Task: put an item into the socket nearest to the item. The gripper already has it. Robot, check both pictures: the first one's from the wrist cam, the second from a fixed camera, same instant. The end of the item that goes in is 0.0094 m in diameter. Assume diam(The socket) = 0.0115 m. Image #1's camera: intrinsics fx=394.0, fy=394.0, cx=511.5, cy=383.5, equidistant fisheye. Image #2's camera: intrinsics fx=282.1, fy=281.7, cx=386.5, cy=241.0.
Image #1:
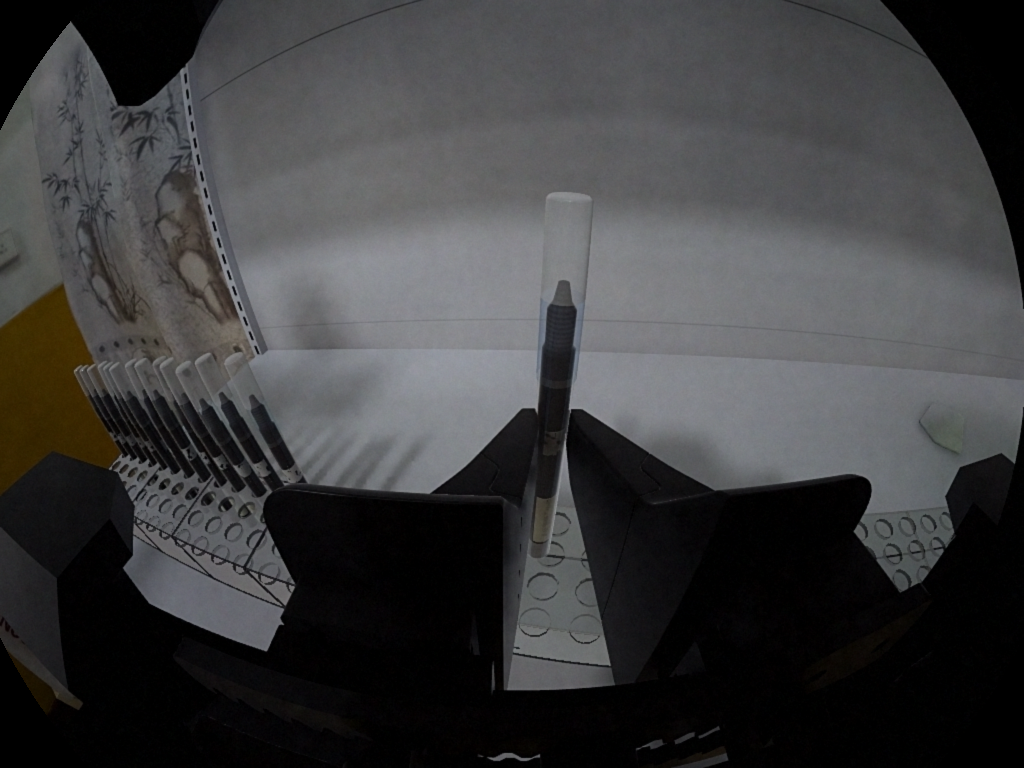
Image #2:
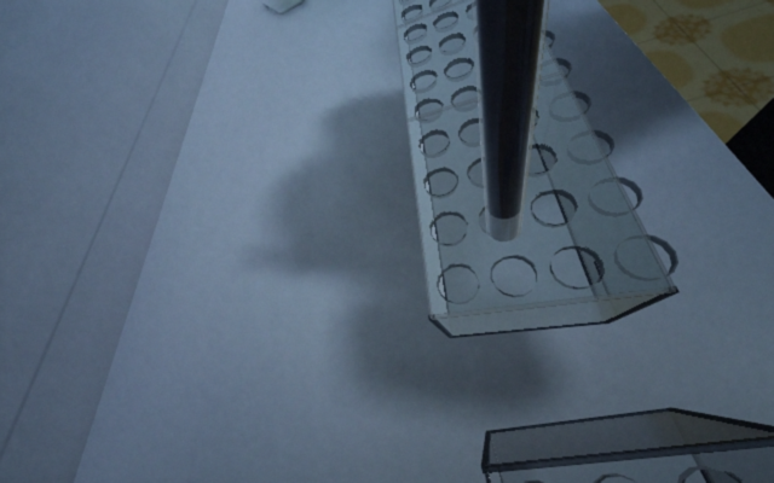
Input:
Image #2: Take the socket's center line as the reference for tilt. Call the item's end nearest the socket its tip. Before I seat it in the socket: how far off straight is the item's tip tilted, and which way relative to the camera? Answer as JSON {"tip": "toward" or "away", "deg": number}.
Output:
{"tip": "toward", "deg": 7}
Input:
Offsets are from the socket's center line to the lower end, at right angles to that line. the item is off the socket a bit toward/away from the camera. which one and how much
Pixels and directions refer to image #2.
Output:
toward, 5 mm
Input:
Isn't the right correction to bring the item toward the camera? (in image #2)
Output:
No
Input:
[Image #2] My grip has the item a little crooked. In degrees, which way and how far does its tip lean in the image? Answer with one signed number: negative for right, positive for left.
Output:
-2°
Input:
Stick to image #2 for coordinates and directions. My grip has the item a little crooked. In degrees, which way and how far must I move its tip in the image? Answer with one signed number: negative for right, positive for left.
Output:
2°
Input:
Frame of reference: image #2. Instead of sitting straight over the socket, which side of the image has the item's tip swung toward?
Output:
Right
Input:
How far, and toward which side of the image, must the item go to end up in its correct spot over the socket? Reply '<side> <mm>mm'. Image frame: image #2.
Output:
left 2mm
